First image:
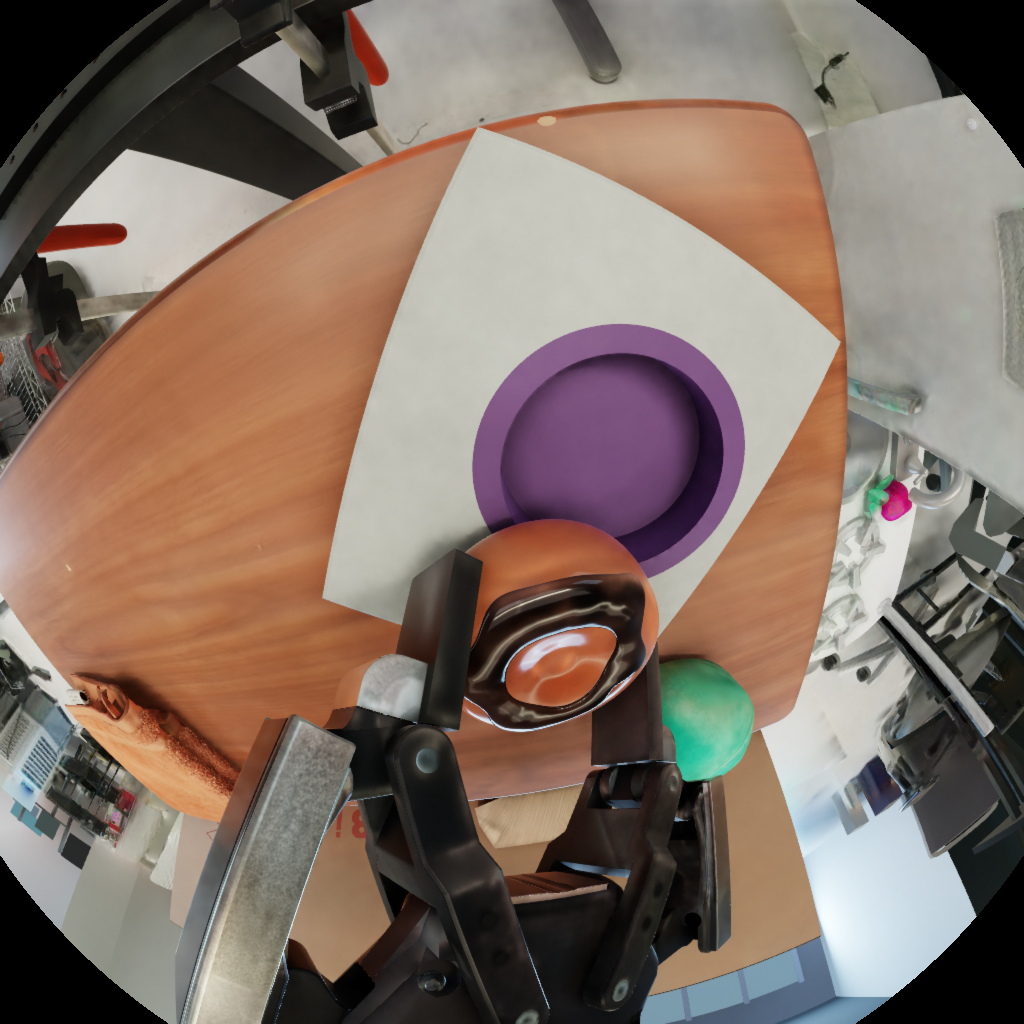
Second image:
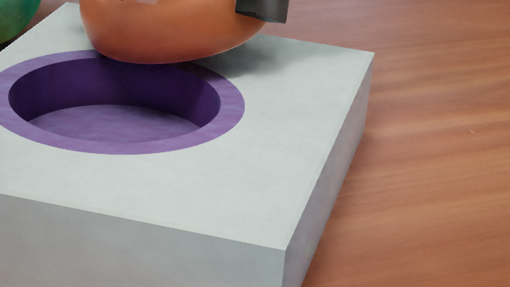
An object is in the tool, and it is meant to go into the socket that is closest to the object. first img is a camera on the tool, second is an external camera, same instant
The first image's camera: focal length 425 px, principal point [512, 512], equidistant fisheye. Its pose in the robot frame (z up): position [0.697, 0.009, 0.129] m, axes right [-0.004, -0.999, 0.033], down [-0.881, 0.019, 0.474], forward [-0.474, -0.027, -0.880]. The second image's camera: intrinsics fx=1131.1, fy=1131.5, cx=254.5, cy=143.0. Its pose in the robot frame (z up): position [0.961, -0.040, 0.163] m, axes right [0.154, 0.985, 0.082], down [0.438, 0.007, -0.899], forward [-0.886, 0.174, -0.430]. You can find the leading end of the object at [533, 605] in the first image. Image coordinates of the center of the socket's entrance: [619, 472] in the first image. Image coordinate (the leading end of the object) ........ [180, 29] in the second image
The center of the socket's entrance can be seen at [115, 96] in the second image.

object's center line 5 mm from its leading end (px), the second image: [177, 15]
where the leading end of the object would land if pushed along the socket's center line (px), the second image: [178, 51]
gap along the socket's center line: 8 mm
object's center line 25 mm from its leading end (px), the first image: [561, 670]

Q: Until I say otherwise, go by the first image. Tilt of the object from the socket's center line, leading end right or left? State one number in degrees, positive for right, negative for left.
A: -11

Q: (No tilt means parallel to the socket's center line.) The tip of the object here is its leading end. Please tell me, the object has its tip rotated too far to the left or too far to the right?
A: Too far to the left.
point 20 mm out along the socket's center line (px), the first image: [641, 507]
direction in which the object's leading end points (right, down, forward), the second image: [0.12, 0.88, 0.46]
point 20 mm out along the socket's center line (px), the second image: [117, 32]
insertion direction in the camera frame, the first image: [-0.03, -0.47, 0.88]

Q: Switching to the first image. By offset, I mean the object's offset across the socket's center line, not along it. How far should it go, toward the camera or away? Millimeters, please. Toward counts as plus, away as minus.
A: +29 mm
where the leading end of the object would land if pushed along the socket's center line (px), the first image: [531, 589]

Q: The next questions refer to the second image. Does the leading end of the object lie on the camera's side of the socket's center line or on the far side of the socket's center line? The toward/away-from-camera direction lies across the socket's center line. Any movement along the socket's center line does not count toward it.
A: far side

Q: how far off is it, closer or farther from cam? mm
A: farther, 39 mm
